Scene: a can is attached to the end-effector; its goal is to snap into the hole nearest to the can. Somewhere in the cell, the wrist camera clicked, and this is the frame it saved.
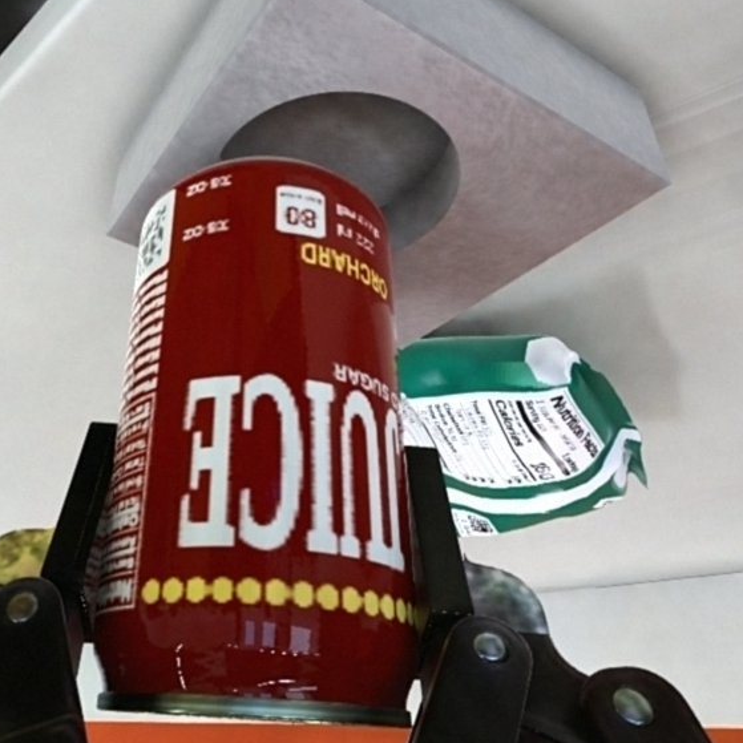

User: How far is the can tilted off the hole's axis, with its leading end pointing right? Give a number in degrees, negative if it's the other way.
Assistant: -1
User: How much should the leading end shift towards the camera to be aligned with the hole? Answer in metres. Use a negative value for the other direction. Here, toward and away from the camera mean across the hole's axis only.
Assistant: 0.0004
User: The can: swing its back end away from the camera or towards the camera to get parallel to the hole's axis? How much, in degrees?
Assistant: towards, 3 degrees
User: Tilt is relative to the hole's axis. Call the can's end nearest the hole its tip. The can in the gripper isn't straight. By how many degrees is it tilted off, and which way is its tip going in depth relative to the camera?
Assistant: 3°, tip toward the camera
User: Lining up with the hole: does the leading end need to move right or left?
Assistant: right
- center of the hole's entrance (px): [333, 191]
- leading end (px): [263, 225]
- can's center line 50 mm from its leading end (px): [259, 421]
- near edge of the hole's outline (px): [339, 91]
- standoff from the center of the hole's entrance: 0.0103 m
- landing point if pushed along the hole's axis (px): [265, 193]
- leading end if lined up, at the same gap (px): [333, 223]
